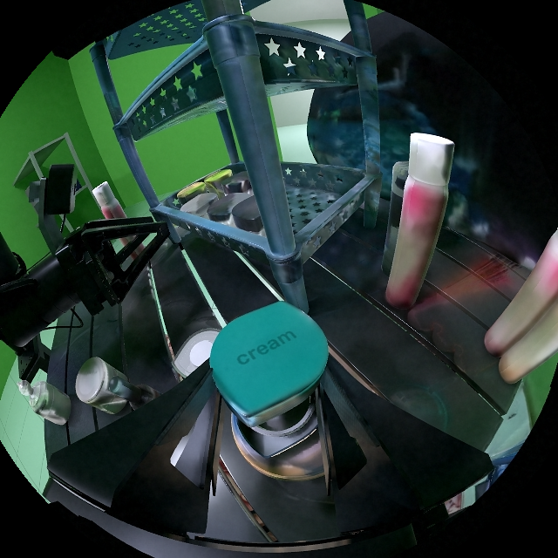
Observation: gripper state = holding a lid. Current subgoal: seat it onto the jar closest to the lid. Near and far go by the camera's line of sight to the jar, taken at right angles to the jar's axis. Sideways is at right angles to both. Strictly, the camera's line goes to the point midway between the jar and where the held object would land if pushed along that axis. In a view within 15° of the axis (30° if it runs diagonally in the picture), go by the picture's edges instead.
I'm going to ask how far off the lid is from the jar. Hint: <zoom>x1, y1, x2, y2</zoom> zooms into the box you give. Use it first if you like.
<zoom>180, 280, 360, 460</zoom>
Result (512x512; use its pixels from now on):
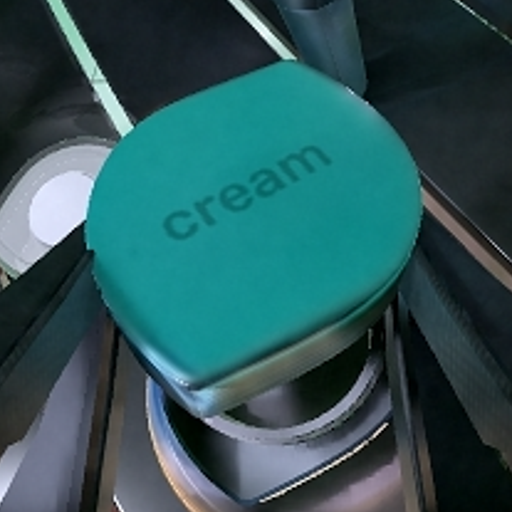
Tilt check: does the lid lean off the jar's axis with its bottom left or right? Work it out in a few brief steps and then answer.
Bottom at (255, 244)
10 mm back along its center line: (253, 209)
If it were straight, that would be at (240, 219)
The difference has a component of 16.2 px right
At about 6.67 px/mm, that's 16.2 / 6.67 = 2.4 mm
Its tail end leans asin(2.4 / 10) = 14° that way, so its bottom points left
Answer: Left
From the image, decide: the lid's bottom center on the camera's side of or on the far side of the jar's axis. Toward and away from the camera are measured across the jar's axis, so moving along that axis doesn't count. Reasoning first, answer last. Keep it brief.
Bottom at (255, 244), jar at (270, 333)
Gap along the axis ≈ 6.7 mm
Pushed straight on, it lands at (263, 258)
Its miss has a component of 66.0 px away from the camera
Scale that way ≈ 5.54 px/mm
Offset = 66.0 / 5.54 = 11.9 mm
Answer: Far side
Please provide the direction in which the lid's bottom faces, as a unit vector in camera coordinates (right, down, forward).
[0.00, 0.81, 0.59]
